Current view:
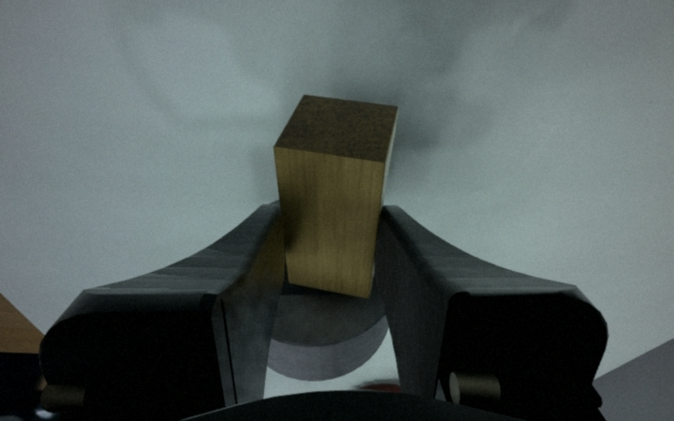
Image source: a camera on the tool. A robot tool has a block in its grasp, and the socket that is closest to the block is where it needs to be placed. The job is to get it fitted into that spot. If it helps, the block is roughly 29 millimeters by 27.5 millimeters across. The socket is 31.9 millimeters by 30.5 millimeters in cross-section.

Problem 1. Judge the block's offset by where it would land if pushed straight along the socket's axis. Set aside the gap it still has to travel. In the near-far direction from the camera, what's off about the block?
It's too near the camera.
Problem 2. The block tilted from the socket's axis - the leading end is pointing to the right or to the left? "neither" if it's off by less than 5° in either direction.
neither
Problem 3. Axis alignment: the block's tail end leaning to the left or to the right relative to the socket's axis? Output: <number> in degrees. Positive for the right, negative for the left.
0
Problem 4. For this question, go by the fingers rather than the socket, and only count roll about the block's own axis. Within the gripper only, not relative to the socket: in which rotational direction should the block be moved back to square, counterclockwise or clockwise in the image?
Counterclockwise
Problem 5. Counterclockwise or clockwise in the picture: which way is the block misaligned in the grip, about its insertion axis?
clockwise
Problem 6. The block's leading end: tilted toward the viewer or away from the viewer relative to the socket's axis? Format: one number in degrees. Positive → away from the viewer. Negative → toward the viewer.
-6
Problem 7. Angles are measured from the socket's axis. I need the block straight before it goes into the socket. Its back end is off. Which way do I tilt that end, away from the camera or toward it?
Toward the camera.
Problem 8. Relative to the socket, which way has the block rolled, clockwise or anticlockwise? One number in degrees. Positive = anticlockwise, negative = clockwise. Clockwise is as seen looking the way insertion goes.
-14
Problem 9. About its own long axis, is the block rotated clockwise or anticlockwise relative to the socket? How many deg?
14° clockwise
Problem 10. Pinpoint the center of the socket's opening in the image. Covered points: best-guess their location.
[314, 258]
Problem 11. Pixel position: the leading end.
[336, 260]
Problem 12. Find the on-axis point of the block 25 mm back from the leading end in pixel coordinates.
[337, 212]
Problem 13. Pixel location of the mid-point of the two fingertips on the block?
[329, 237]
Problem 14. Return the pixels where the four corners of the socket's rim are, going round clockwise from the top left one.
[274, 226], [354, 226], [358, 294], [268, 295]
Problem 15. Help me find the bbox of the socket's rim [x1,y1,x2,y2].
[268, 226, 358, 295]
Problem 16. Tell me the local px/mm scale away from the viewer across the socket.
2.2
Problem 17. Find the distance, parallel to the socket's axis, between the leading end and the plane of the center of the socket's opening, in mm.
2.7 mm
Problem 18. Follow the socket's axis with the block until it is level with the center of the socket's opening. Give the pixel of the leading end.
[336, 264]
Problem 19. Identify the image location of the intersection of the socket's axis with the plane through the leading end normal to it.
[313, 254]
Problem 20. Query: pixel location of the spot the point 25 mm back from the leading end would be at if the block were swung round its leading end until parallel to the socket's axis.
[338, 218]
